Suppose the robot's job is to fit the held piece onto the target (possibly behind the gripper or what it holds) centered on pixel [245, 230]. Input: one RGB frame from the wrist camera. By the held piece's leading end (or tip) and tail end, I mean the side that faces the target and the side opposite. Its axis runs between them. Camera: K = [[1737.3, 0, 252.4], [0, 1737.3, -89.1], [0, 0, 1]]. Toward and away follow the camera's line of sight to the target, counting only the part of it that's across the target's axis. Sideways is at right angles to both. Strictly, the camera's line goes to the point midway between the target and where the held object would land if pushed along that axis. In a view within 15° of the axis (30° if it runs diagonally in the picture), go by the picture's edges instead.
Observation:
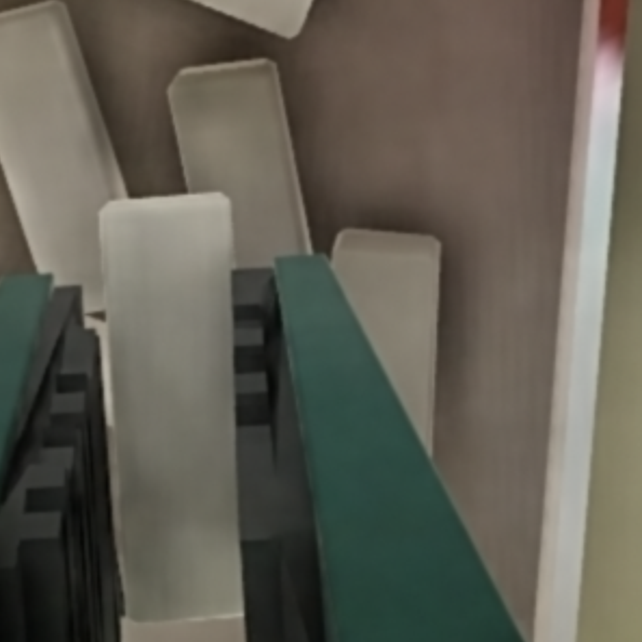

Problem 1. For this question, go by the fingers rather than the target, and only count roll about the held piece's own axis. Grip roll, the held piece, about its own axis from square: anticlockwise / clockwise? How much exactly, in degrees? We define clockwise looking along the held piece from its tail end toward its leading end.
anticlockwise, 0.7°
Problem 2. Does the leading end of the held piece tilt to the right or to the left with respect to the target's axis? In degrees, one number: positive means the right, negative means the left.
-1.6
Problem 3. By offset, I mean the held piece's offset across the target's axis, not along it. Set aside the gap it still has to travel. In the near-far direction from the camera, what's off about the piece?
It's too near the camera.
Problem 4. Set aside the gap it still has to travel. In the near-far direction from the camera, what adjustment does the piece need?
Move it farther from the camera.
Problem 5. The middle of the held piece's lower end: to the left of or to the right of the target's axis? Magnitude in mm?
right, 0.5 mm
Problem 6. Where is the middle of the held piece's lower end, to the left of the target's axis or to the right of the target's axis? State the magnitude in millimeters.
right, 0.5 mm
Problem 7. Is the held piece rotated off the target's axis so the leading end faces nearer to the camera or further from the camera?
further
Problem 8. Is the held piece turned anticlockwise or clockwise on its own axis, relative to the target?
clockwise
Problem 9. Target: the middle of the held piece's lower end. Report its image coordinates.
[180, 396]
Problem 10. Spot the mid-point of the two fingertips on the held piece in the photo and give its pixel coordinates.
[173, 425]
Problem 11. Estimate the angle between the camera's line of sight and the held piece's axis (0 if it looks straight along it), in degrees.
8.7°
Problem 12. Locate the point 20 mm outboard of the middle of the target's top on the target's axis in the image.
[205, 324]
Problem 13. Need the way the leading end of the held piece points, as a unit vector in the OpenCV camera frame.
[-0.01, 0.12, 0.99]
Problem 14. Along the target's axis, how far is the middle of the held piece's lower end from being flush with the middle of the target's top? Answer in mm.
34.2 mm
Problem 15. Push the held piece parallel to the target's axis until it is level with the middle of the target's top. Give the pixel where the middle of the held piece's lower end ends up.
[254, 223]
